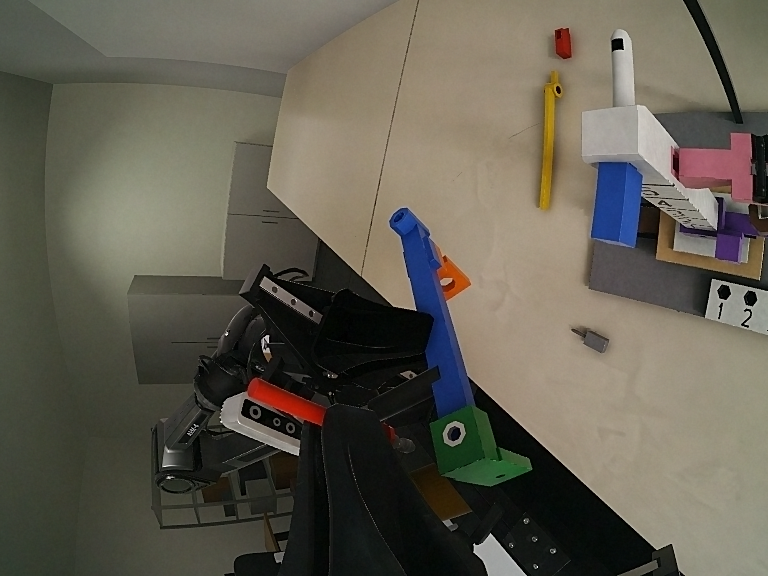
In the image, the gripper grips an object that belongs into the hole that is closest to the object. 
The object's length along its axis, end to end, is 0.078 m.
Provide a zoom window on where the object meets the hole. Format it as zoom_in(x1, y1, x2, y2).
zoom_in(370, 400, 480, 510)
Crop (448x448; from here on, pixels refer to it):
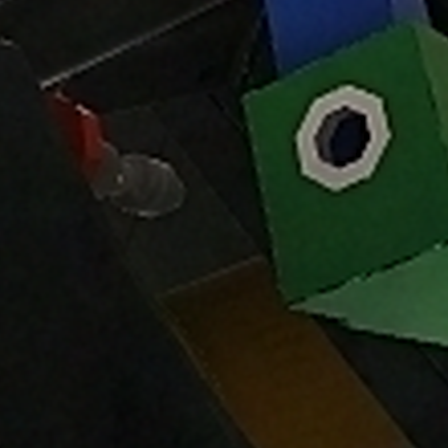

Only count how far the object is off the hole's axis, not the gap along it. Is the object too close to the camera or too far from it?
Too far

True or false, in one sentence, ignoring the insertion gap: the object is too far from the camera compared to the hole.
True, it is too far from the camera.

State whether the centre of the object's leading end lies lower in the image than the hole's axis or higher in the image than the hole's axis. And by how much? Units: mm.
12 mm lower

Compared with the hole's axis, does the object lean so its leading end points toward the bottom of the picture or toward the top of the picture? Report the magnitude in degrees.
0.2° up
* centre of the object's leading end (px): [174, 195]
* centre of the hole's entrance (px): [342, 137]
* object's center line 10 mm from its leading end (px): [114, 176]
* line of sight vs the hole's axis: 33.2°
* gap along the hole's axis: 11 mm
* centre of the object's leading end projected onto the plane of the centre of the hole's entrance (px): [233, 213]
